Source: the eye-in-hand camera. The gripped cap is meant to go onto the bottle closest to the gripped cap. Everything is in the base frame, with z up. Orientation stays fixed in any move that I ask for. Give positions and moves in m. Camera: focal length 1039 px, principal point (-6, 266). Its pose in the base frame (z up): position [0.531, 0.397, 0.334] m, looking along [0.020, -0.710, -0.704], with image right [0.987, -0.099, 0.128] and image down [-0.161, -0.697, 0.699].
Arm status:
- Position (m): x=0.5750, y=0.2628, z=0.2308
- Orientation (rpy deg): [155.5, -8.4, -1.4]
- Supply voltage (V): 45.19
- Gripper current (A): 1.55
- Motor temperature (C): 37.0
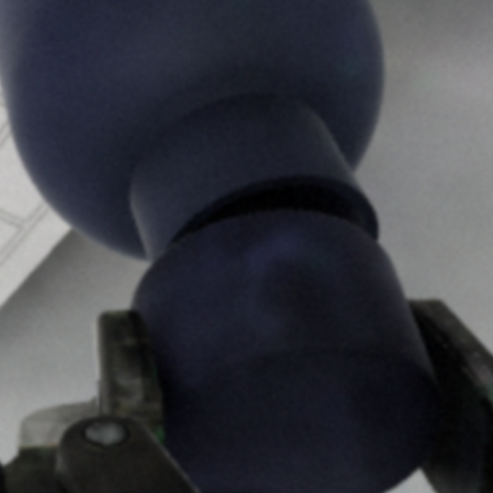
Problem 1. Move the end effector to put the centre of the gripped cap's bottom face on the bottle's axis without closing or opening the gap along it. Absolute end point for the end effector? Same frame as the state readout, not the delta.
x=0.5777, y=0.2666, z=0.2308

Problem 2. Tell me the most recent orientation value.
[155.5, -8.4, -1.4]
